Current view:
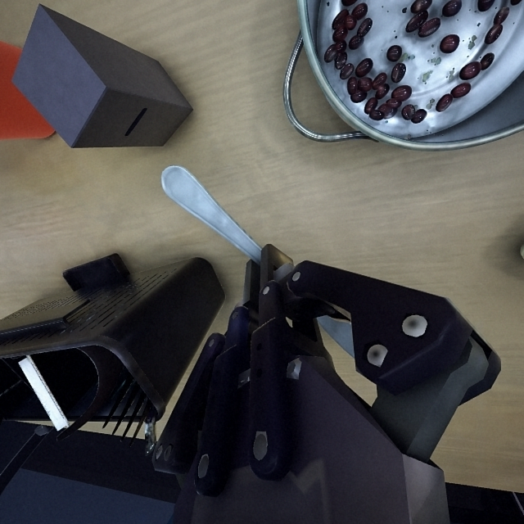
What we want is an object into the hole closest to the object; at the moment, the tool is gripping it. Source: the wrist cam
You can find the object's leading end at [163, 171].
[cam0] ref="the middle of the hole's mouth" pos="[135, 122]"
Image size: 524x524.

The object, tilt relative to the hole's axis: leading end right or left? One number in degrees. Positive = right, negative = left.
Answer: -10
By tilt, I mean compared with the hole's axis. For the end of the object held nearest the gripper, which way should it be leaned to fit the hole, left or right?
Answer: left
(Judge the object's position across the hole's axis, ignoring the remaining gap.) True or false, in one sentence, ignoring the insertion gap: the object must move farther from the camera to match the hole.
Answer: True, it must move farther from the camera.
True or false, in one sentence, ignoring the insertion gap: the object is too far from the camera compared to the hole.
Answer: False, it is not too far from the camera.
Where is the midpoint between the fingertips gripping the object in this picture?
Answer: [269, 261]
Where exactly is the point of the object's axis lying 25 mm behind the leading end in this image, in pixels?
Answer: [199, 202]
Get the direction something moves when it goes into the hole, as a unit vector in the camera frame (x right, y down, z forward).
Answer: [-0.60, -0.77, -0.22]
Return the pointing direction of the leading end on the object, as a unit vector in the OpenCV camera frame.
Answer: [-0.73, -0.65, -0.20]
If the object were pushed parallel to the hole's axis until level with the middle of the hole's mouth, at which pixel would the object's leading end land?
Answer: [124, 122]
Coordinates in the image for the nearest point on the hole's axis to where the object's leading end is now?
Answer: [172, 168]
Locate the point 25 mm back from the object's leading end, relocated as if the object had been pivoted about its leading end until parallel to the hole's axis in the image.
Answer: [193, 207]
